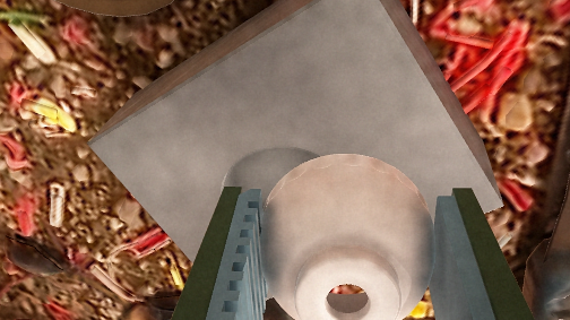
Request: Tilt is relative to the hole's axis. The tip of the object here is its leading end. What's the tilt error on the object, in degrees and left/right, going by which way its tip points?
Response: 3.3° left
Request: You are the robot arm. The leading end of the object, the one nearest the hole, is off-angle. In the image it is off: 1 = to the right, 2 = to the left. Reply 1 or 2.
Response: 2
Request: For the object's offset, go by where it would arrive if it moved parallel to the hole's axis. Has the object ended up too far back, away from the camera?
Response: No
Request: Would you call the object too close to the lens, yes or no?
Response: Yes
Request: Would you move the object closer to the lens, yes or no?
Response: No
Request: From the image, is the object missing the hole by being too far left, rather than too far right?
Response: No
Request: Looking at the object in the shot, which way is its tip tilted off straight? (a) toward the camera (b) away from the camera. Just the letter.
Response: b
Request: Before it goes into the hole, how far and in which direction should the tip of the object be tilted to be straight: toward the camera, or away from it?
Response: 8.1° toward the camera
